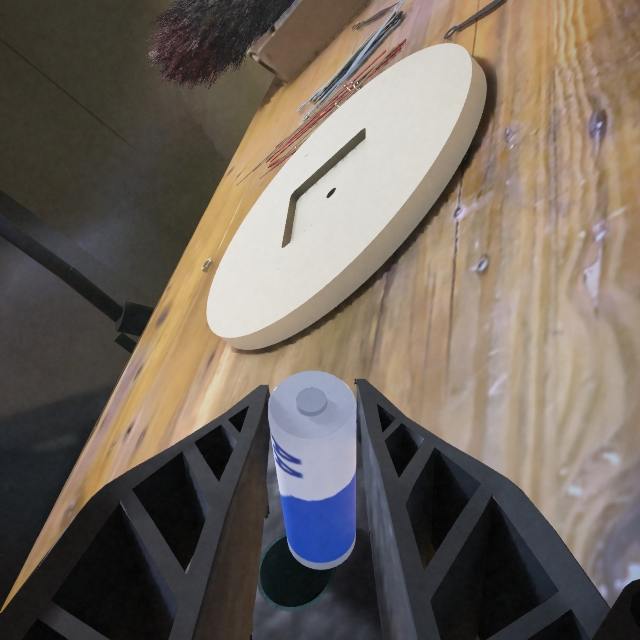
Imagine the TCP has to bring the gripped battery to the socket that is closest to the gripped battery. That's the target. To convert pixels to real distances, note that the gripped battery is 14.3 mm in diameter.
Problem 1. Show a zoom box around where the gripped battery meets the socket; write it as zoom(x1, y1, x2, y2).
zoom(190, 380, 450, 640)
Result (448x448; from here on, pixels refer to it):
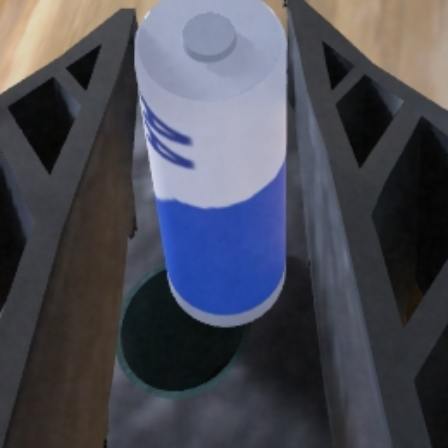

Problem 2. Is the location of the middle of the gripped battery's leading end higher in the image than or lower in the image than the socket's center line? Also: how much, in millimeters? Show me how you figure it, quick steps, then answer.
Leading end at [226, 272], socket at [182, 324]
Gap along the axis ≈ 2.2 mm
Pushed straight in, it lands at [231, 280]
Its miss has a component of 38.1 px toward the top of the picture
Scale that way ≈ 7.79 px/mm
Offset = 38.1 / 7.79 = 4.9 mm
Answer: 4.9 mm higher

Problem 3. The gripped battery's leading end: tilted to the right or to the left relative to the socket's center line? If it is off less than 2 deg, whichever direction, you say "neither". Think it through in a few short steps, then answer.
Leading end at [226, 272]
30 mm back along its center line: [217, 146]
If it were straight, that would be at [147, 148]
The difference has a component of 68.3 px to the right
At about 9.19 px/mm, that's 68.3 / 9.19 = 7.4 mm
Its tail end leans asin(7.4 / 30) = 14° that way, so its leading end points to the left
Answer: left

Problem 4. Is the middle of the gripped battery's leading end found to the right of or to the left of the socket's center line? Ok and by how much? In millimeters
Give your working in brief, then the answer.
Leading end at [226, 272], socket at [182, 324]
Gap along the axis ≈ 2.2 mm
Pushed straight in, it lands at [231, 280]
Its miss has a component of 49.5 px to the right
Scale that way ≈ 7.82 px/mm
Offset = 49.5 / 7.82 = 6.3 mm
Answer: 6.3 mm right

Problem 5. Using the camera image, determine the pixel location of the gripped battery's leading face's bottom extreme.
[227, 330]

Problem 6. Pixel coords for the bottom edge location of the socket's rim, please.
[180, 391]

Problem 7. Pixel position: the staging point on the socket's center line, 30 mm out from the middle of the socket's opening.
[94, 208]

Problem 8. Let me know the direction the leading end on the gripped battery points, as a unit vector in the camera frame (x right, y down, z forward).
[0.04, 0.67, 0.74]

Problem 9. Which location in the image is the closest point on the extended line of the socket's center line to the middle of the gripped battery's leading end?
[176, 317]
